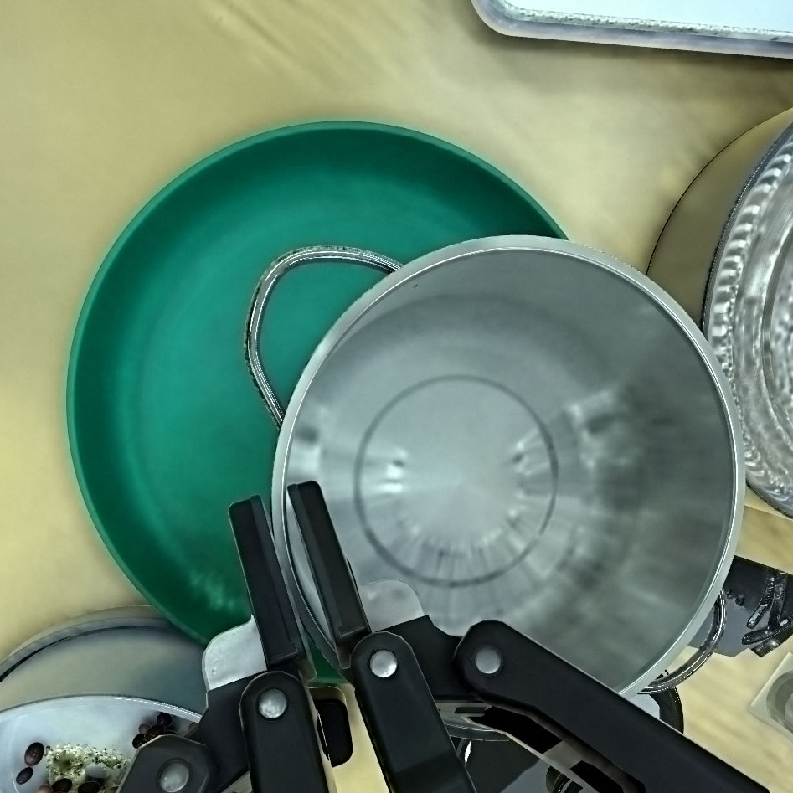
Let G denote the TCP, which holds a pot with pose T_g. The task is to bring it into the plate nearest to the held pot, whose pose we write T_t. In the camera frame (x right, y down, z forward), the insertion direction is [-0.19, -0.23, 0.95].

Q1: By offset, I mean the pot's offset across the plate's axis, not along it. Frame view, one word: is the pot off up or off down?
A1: down
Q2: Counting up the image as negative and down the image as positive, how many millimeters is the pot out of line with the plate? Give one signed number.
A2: +15.4 mm
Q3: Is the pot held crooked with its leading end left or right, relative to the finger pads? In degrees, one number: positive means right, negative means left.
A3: 0.2
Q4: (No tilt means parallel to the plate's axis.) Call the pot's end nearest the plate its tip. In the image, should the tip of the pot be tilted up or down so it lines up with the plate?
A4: up
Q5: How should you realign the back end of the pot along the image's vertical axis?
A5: Tilt it down
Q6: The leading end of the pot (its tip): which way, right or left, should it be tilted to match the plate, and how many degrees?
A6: Right, 1.9°
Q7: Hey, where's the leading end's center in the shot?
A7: (458, 482)
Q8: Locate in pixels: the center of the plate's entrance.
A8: (369, 432)
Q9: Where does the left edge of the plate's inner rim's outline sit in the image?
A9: (75, 439)
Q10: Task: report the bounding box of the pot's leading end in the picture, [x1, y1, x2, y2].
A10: [304, 325, 597, 630]
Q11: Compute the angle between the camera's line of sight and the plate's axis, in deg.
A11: 10.1°
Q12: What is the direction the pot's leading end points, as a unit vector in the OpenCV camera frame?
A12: [-0.22, -0.11, 0.97]
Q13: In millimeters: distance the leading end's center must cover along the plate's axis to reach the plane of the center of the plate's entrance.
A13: Hard to tell when looking along the axis: probably 0 to 16 mm. A look from the side would help.
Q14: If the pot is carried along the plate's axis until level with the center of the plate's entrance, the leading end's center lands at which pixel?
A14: (448, 475)
